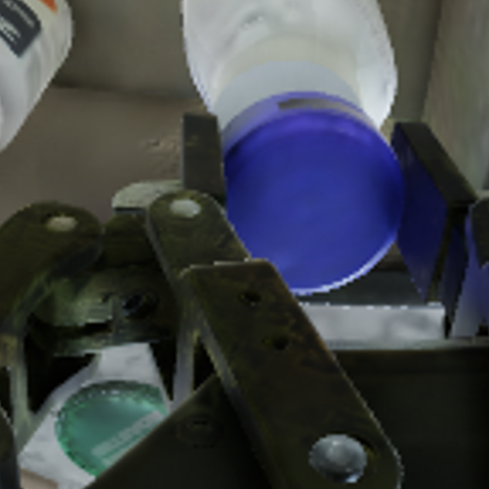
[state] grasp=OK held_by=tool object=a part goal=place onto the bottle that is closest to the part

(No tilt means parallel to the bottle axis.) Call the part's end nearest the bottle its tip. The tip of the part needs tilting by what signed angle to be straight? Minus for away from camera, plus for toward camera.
+6°
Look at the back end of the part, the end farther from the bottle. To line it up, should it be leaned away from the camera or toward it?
Away
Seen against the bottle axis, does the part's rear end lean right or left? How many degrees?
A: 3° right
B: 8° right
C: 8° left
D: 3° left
B
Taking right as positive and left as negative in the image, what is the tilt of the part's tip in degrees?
-8°
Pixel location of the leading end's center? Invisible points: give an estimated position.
[297, 176]
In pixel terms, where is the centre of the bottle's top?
[288, 132]
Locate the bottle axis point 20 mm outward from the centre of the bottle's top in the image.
[287, 176]
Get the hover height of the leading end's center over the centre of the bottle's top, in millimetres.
16.3 mm
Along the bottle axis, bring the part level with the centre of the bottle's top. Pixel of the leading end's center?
[297, 140]
